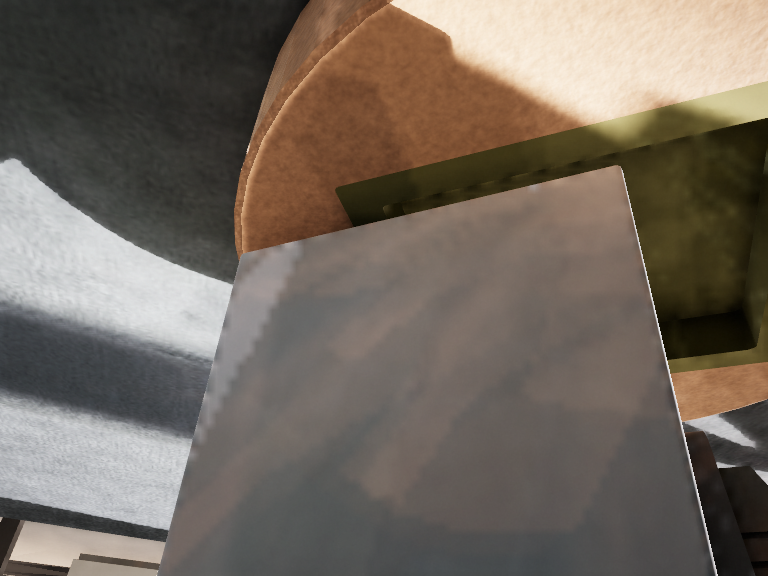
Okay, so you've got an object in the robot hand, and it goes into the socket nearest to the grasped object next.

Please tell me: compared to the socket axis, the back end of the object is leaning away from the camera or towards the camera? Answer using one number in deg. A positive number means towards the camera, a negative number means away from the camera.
1
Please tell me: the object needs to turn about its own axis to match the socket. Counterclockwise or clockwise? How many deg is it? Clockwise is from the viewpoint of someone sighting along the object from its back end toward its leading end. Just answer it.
1° clockwise
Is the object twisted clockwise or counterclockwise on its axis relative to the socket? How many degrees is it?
1° counterclockwise
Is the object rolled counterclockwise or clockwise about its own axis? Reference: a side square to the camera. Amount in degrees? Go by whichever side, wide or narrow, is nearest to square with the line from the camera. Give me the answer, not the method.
14° counterclockwise
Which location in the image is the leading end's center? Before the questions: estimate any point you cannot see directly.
(462, 323)
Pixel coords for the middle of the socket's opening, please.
(590, 285)
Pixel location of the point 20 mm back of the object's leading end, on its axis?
(465, 407)
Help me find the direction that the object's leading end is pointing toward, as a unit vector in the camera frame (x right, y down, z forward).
[0.05, -0.78, 0.63]
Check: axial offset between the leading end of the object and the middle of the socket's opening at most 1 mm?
No
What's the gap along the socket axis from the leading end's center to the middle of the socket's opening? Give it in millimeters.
12 mm
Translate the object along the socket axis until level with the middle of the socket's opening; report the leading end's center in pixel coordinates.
(461, 281)
